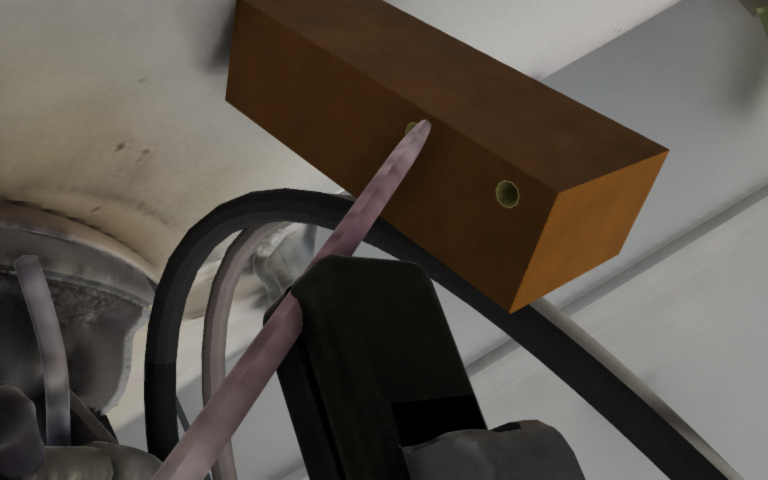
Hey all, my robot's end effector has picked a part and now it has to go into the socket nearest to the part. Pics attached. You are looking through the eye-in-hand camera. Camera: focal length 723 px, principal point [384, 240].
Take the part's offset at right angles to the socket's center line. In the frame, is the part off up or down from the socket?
up
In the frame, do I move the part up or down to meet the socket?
down
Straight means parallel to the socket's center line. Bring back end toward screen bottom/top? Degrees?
Toward screen top, 19°
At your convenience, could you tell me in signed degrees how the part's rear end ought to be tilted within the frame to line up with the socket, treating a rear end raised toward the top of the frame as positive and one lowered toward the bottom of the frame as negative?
+19°
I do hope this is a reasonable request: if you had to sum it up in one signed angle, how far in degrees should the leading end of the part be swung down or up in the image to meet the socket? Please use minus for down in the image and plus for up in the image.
-19°
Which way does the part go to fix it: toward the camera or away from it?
Away from the camera, 6.8 mm.
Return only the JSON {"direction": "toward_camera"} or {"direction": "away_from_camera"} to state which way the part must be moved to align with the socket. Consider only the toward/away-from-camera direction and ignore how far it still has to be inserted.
{"direction": "away_from_camera"}
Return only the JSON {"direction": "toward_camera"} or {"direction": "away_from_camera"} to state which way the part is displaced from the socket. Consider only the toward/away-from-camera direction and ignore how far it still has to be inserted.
{"direction": "toward_camera"}
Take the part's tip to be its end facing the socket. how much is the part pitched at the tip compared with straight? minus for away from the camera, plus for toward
-21°
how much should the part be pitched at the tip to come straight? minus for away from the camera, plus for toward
+21°
